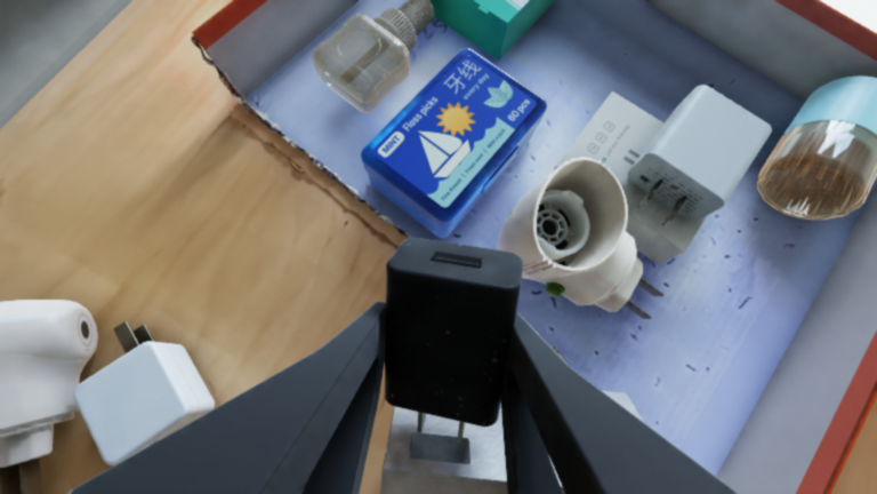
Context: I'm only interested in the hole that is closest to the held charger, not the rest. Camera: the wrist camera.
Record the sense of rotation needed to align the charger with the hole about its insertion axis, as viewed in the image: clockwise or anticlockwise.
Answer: anticlockwise
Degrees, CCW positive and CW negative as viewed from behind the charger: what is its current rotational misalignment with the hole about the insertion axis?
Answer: -11°
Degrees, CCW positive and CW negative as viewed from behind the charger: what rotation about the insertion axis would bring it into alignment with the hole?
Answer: 11°
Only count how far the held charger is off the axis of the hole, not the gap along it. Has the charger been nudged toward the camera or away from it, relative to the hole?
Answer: Away from it
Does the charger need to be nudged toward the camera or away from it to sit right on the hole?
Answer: Toward it
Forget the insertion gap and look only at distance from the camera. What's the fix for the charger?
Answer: Move it toward the camera.
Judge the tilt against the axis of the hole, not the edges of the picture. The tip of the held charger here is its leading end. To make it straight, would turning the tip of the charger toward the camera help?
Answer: Yes
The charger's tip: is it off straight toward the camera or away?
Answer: Away, by 7°.
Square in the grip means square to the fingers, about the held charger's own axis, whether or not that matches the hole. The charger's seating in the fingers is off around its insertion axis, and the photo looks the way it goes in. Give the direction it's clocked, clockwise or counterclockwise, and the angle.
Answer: clockwise, 10°
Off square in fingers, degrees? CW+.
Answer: +10°
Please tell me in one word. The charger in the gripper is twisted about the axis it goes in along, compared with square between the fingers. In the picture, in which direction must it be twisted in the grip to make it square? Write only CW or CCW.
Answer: CCW
